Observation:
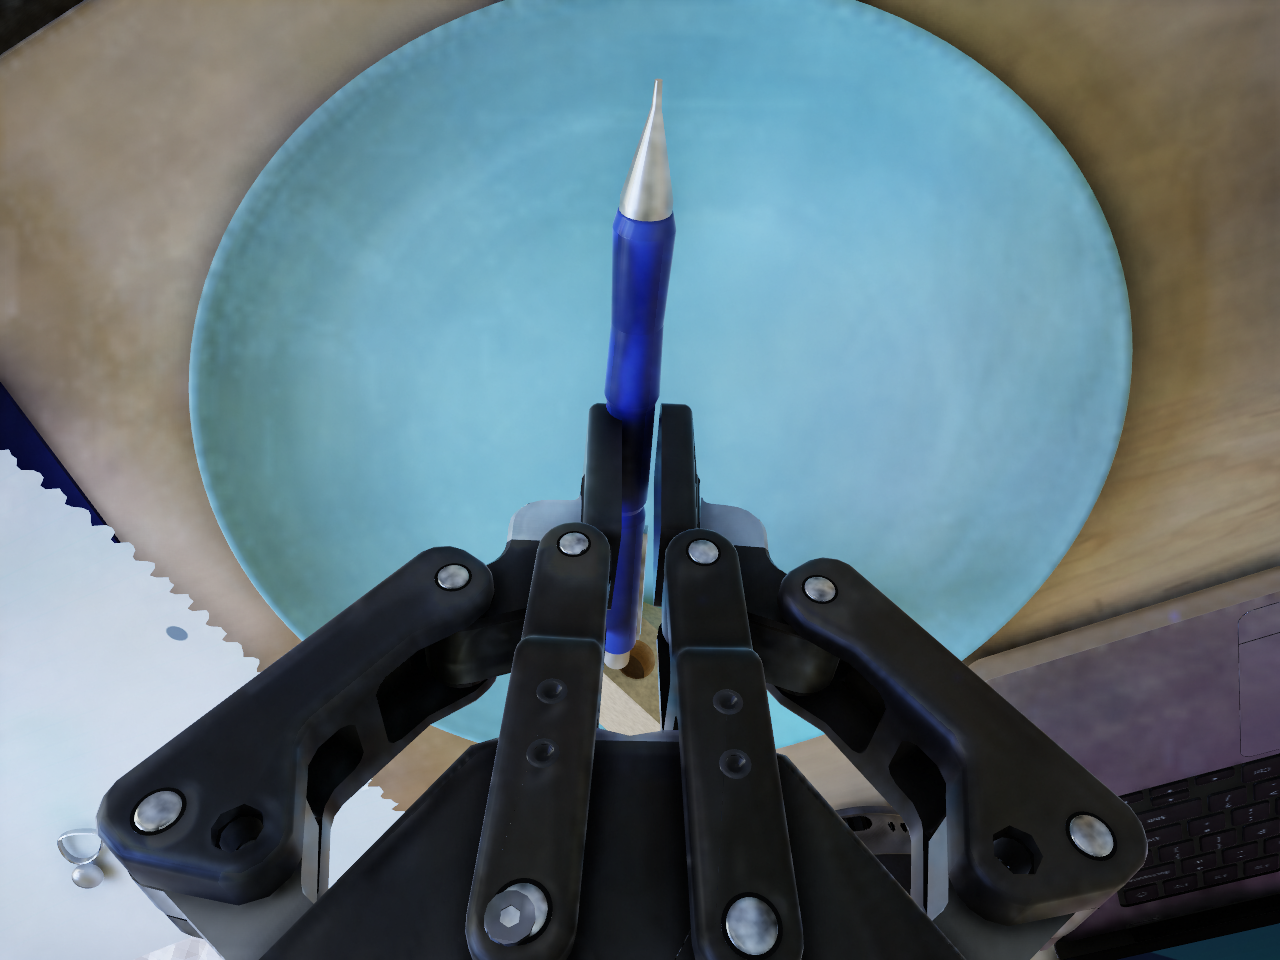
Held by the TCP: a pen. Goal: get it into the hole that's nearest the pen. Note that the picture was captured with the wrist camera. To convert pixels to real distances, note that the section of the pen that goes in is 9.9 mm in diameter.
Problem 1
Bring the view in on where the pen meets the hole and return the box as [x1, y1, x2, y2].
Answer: [530, 540, 730, 740]
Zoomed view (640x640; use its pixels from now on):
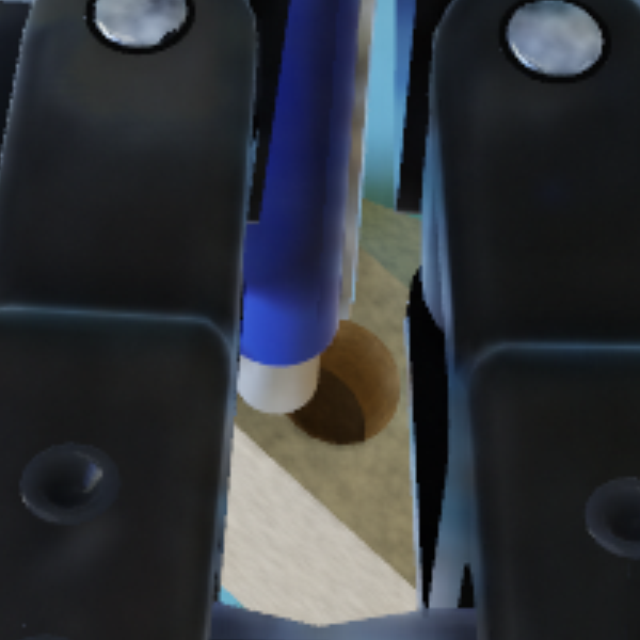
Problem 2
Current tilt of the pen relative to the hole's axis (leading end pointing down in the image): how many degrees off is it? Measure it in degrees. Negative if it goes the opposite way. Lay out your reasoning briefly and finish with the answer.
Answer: Leading end at [276, 385]
30 mm back along its center line: [291, 147]
If it were straight, that would be at [375, 245]
The difference has a component of 98.5 px up in the image
At about 12.16 px/mm, that's 98.5 / 12.16 = 8.1 mm
Its back end leans asin(8.1 / 30) = 16° that way, so its leading end points down in the image
=> 16
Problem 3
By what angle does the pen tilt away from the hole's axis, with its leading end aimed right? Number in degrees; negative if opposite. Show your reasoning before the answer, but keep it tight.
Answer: Leading end at [276, 385]
30 mm back along its center line: [291, 147]
If it were straight, that would be at [375, 245]
The difference has a component of 79.4 px left
At about 12.85 px/mm, that's 79.4 / 12.85 = 6.2 mm
Its back end leans asin(6.2 / 30) = 12° that way, so its leading end points right
=> 12
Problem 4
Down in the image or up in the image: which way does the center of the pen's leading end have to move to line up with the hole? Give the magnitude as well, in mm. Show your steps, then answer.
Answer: Leading end at [276, 385], hole at [337, 380]
Gap along the axis ≈ 11.1 mm
Pushed straight in, it lands at [244, 430]
Its miss has a component of 58.5 px down in the image
Scale that way ≈ 10.91 px/mm
Offset = 58.5 / 10.91 = 5.4 mm
=> up, 5.4 mm
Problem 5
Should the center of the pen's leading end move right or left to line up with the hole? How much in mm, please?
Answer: right, 8.4 mm
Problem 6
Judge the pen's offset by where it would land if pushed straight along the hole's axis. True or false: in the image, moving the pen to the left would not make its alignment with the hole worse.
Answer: False
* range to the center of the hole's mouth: 24.3 cm
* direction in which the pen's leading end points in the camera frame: [-0.06, 0.75, 0.66]
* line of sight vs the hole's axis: 26°
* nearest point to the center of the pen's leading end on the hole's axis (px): [372, 335]
